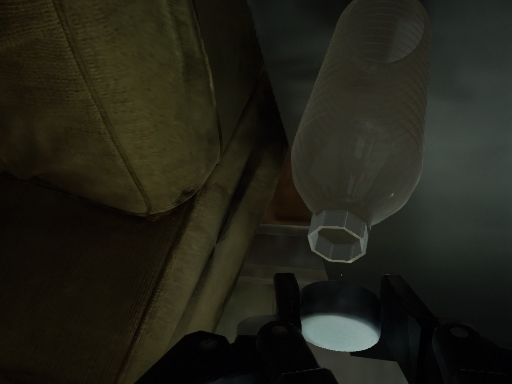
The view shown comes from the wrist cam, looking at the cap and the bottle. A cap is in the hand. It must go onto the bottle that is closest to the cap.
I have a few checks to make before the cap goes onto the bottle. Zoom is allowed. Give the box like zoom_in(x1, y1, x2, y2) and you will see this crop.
zoom_in(290, 190, 450, 350)
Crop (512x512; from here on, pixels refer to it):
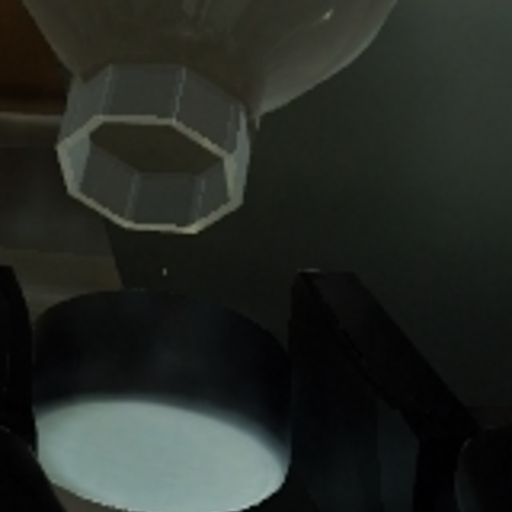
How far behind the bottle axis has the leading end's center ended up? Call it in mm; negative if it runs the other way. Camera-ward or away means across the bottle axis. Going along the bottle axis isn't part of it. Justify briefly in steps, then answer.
Leading end at (157, 356), bottle at (147, 176)
Gap along the axis ≈ 27.6 mm
Pushed straight on, it lands at (190, 172)
Its miss has a component of 12.1 px toward the viewer
Scale that way ≈ 4.88 px/mm
Offset = 12.1 / 4.88 = 2.5 mm
Final answer: -2.5
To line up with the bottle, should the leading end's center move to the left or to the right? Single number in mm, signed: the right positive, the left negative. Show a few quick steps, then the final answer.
Leading end at (157, 356), bottle at (147, 176)
Gap along the axis ≈ 27.6 mm
Pushed straight on, it lands at (190, 172)
Its miss has a component of 41.0 px to the right
Scale that way ≈ 7.95 px/mm
Offset = 41.0 / 7.95 = 5.2 mm
Final answer: -5.2
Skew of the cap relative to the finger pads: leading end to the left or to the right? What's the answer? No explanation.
Right
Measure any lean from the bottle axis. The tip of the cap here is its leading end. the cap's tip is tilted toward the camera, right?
yes
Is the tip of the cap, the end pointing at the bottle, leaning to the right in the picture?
No
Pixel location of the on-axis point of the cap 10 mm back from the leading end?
(148, 437)
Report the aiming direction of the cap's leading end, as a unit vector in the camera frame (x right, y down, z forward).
[0.21, -0.74, 0.64]
